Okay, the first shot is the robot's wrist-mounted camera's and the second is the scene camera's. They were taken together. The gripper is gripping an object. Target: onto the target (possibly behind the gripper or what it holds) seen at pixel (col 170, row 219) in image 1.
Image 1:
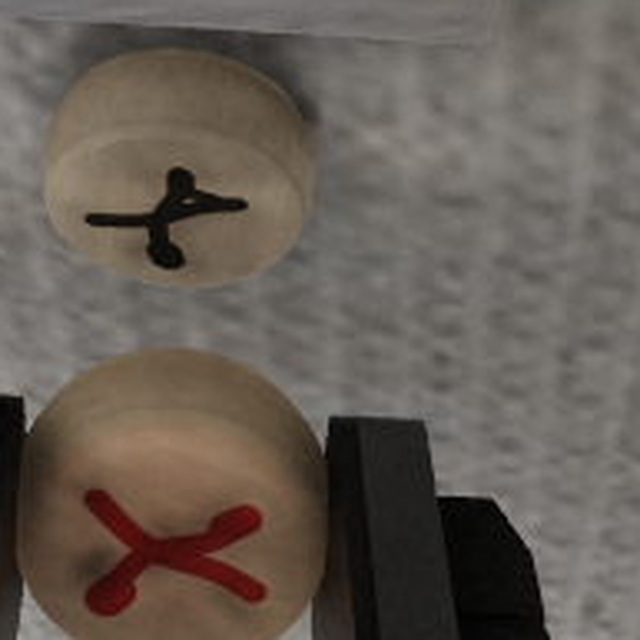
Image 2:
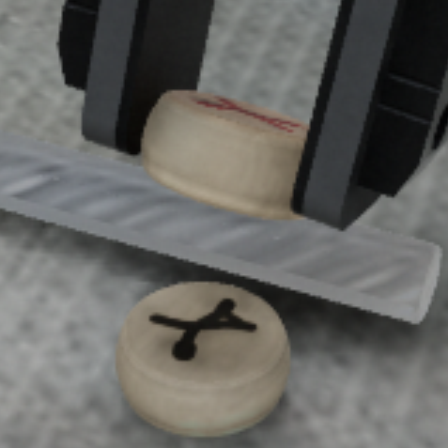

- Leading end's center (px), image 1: x=172, y=466
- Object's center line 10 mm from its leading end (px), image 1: x=169, y=544
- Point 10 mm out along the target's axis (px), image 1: x=158, y=312
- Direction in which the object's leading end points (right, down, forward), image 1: [0.07, -0.36, 0.93]
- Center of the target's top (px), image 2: x=203, y=327
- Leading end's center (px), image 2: x=225, y=194
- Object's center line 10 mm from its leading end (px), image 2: x=246, y=122
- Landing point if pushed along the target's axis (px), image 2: x=220, y=334
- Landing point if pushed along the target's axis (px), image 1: x=200, y=224

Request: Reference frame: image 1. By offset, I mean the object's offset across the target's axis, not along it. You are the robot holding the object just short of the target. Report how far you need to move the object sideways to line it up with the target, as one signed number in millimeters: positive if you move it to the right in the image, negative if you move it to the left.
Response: -2.8 mm

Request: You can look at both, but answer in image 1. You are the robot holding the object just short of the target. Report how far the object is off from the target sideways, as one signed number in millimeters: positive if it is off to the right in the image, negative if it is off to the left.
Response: +2.8 mm

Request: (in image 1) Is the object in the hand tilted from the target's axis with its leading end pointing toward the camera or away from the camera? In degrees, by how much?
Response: 27 degrees away

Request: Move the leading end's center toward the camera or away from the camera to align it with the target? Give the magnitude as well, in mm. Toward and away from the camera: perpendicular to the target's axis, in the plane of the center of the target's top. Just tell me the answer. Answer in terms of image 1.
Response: 0.1 mm toward

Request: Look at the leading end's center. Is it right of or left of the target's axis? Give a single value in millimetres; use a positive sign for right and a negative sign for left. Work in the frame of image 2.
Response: 2.4

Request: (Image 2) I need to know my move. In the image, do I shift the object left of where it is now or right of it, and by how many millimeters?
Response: Left of it, 2.4 mm

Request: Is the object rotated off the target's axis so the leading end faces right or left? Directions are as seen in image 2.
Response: Left

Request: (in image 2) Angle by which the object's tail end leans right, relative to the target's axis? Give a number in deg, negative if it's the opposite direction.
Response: 14

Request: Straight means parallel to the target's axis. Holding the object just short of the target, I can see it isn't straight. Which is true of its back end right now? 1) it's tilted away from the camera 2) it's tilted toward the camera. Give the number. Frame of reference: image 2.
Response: 1

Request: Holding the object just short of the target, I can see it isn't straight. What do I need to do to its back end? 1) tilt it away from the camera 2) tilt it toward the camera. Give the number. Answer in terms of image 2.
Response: 2
